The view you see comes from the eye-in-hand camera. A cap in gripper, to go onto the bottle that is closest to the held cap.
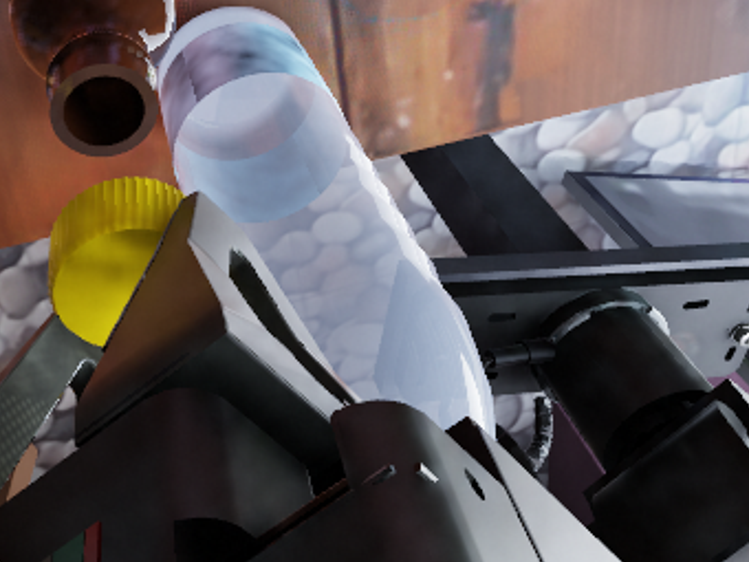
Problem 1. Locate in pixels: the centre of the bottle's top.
(104, 111)
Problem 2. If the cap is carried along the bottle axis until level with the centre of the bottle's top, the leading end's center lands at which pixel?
(117, 147)
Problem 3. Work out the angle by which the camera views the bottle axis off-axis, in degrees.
31
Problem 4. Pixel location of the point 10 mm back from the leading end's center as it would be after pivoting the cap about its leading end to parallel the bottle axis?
(132, 275)
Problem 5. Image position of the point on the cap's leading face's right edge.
(205, 231)
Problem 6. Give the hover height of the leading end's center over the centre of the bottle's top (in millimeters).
33.5
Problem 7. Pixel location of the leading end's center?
(128, 240)
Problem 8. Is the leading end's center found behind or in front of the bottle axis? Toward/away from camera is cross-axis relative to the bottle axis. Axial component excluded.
Behind
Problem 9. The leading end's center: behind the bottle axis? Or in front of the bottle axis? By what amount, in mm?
10.2 mm behind
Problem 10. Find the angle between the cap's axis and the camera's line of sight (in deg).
40
